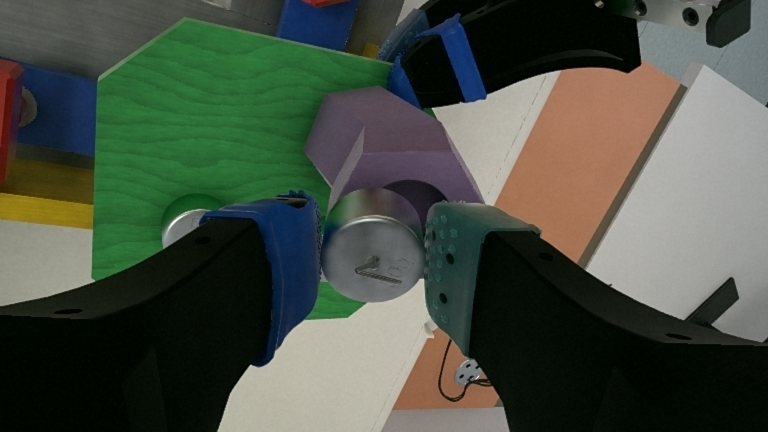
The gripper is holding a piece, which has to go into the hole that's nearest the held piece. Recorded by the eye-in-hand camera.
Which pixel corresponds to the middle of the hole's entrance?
(408, 220)

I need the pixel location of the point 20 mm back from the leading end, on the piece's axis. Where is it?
(373, 275)

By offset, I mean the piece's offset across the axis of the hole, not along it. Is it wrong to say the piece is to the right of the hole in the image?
Yes

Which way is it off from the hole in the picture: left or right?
Left

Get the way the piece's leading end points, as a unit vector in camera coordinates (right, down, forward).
[-0.02, -0.49, 0.87]

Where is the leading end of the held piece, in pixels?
(373, 229)

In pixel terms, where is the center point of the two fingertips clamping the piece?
(373, 226)

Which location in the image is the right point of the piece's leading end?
(421, 227)

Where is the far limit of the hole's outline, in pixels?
(409, 258)

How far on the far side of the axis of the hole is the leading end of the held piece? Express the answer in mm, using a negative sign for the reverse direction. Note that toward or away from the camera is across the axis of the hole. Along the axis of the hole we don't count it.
-4.8

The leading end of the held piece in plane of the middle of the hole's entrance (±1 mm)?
No

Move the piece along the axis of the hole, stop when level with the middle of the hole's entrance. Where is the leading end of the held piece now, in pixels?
(373, 207)

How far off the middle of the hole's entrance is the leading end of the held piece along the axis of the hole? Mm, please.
13.0 mm

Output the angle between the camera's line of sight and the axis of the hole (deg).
28°
